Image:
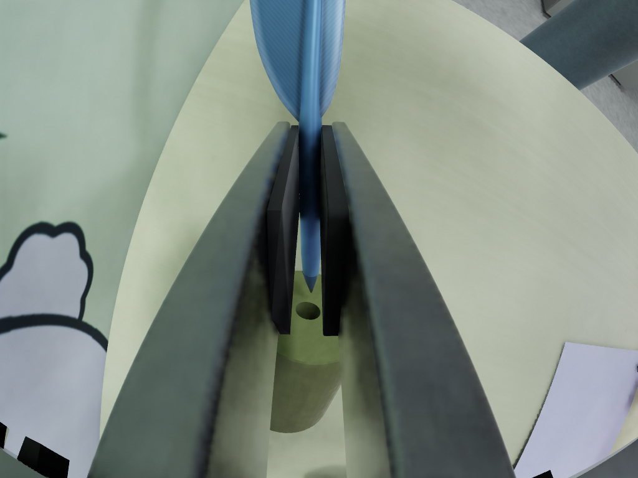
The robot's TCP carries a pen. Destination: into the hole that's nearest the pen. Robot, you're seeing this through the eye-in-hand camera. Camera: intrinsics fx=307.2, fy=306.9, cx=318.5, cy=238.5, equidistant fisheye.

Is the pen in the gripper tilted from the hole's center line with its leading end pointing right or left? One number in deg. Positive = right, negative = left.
13

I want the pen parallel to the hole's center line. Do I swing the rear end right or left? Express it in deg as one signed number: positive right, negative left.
13

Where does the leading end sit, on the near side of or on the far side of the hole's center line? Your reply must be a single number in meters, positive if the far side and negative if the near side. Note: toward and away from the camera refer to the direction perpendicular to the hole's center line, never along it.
0.0049

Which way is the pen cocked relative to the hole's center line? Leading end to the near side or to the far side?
near side
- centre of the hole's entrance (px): (308, 310)
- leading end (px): (311, 292)
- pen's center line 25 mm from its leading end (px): (309, 231)
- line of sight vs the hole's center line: 45°
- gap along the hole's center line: 0.0046 m
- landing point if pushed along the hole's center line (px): (308, 301)
